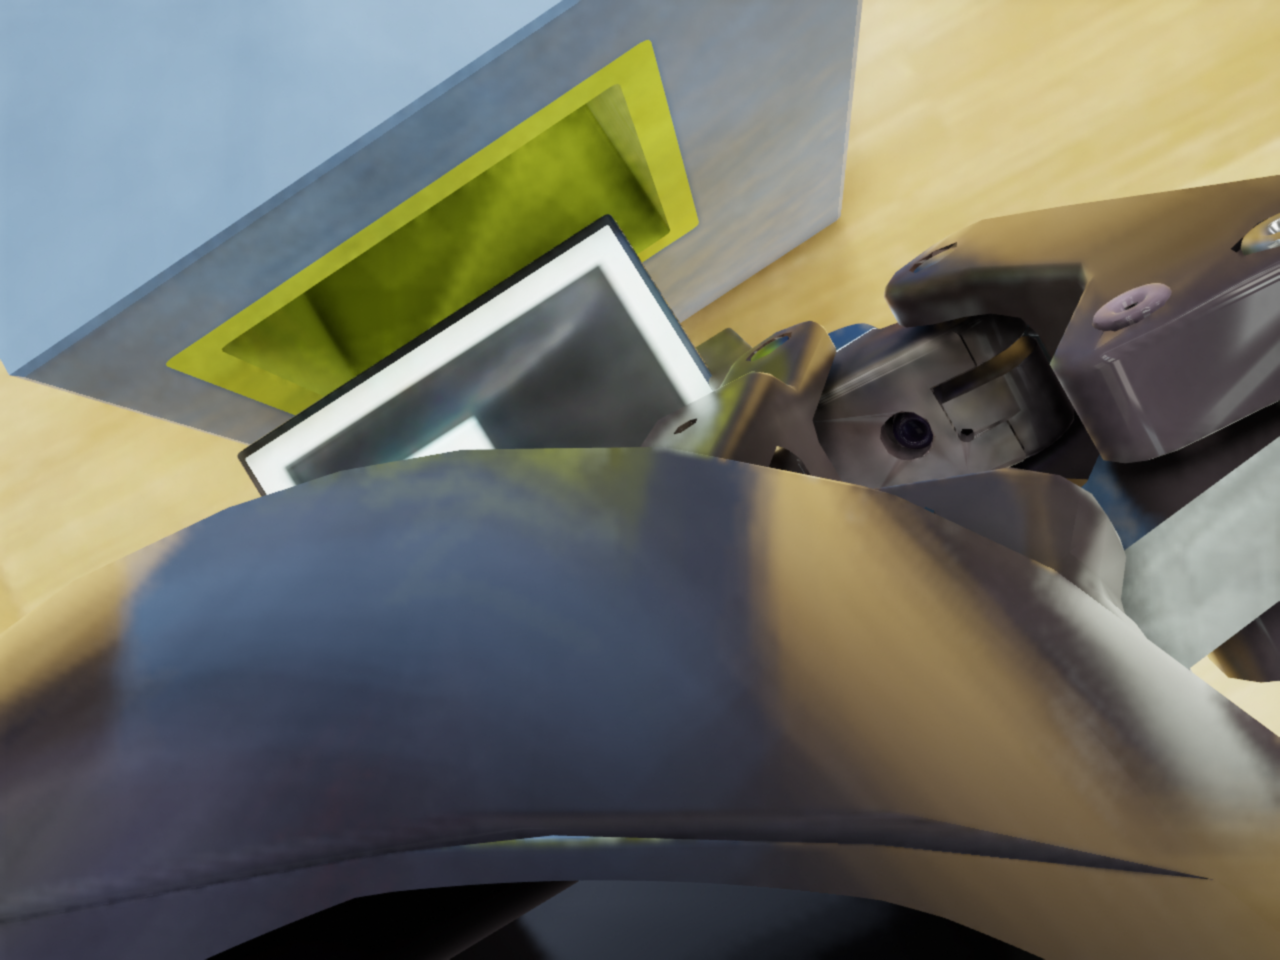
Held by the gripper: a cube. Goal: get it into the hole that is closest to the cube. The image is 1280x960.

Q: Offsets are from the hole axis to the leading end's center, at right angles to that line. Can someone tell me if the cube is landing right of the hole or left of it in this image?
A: It's landing left of it.
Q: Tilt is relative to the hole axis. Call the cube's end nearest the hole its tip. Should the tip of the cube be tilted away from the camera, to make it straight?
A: Yes
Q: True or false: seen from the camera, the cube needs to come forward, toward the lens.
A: True
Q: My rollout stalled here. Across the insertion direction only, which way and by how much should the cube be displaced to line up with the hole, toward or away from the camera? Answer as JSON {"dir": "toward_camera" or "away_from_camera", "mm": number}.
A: {"dir": "toward_camera", "mm": 3.9}
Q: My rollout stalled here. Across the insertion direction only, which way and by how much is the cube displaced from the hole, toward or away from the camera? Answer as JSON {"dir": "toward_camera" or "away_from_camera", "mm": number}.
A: {"dir": "away_from_camera", "mm": 3.9}
